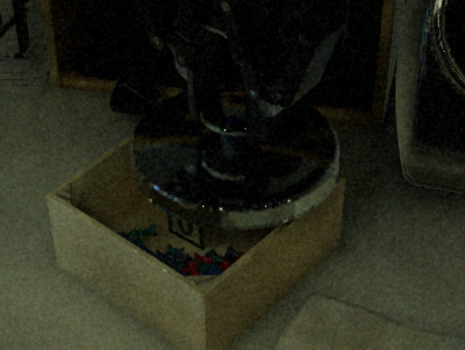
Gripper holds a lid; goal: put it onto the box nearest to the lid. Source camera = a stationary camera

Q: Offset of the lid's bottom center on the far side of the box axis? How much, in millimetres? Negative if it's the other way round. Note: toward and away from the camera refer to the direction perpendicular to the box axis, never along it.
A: 16.5
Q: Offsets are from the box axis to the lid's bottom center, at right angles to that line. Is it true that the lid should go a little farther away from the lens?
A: No
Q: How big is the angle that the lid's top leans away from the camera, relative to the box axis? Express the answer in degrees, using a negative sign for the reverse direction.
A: 3
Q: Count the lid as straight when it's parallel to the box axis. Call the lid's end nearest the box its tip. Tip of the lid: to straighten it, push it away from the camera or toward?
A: Away
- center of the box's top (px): [194, 185]
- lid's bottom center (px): [233, 162]
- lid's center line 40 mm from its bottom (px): [235, 110]
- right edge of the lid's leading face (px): [338, 162]
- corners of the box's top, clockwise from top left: [45, 194], [184, 93], [346, 175], [206, 296]
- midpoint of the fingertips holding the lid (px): [232, 125]
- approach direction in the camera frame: [0.10, 0.74, 0.67]
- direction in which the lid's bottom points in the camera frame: [0.07, 0.77, 0.63]
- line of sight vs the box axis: 48°
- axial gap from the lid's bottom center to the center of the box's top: 4.1 mm
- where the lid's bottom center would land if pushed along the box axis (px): [233, 167]
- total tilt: 3°
